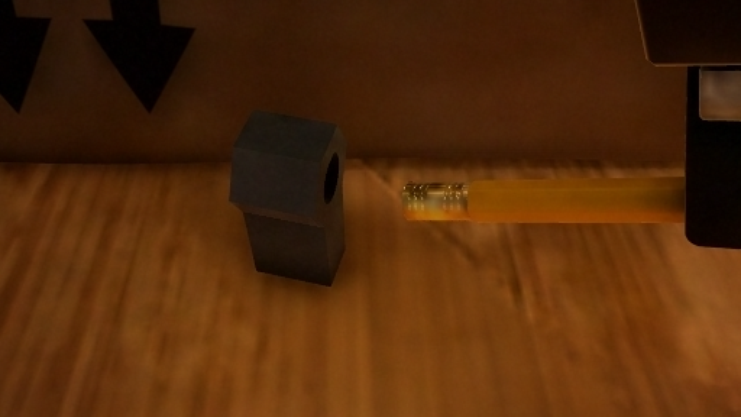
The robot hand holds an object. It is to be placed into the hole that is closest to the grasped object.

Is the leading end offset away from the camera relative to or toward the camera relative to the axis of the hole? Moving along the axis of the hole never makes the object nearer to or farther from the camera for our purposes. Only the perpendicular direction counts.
Toward
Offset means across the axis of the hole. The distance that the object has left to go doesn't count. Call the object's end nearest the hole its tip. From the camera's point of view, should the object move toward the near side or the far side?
Toward the far side.
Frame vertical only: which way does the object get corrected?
Toward the top
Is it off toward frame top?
No
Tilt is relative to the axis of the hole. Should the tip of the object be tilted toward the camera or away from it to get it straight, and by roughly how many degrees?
Toward the camera, 16°
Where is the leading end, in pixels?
(409, 200)
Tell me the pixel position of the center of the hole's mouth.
(331, 178)
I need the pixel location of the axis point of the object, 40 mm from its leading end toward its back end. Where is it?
(618, 199)
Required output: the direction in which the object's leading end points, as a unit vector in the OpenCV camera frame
[-0.89, 0.00, 0.45]
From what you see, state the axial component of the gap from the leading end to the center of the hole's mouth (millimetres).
17.0 mm
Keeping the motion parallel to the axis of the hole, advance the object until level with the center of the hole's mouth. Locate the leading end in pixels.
(325, 185)
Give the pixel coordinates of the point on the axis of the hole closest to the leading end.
(413, 193)
